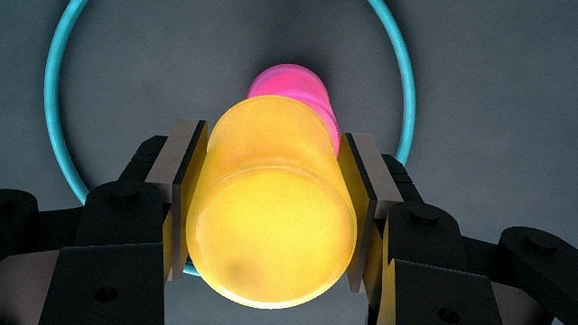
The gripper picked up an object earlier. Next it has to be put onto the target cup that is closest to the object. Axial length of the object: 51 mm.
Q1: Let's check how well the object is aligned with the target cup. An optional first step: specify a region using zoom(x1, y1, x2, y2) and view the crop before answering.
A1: zoom(180, 70, 420, 310)
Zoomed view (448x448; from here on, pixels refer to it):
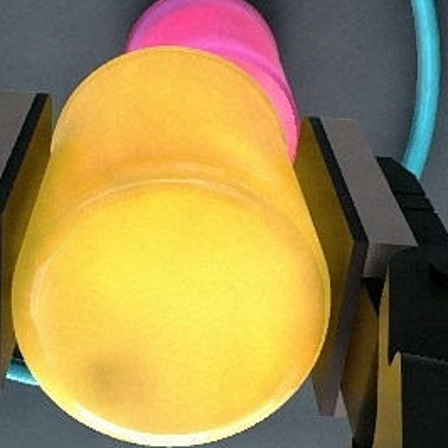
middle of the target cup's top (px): (212, 139)
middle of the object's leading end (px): (169, 162)
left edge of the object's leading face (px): (52, 171)
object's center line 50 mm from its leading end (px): (172, 313)
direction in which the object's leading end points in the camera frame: [-0.04, -0.33, 0.94]
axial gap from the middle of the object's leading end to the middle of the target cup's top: 1.0 mm
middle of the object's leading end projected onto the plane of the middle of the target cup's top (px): (169, 160)
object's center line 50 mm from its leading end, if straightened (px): (169, 310)
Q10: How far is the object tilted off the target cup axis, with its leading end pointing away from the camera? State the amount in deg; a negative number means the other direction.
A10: 0
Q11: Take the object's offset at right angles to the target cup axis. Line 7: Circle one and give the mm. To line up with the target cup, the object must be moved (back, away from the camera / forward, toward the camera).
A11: Forward, toward the camera, 3.0 mm
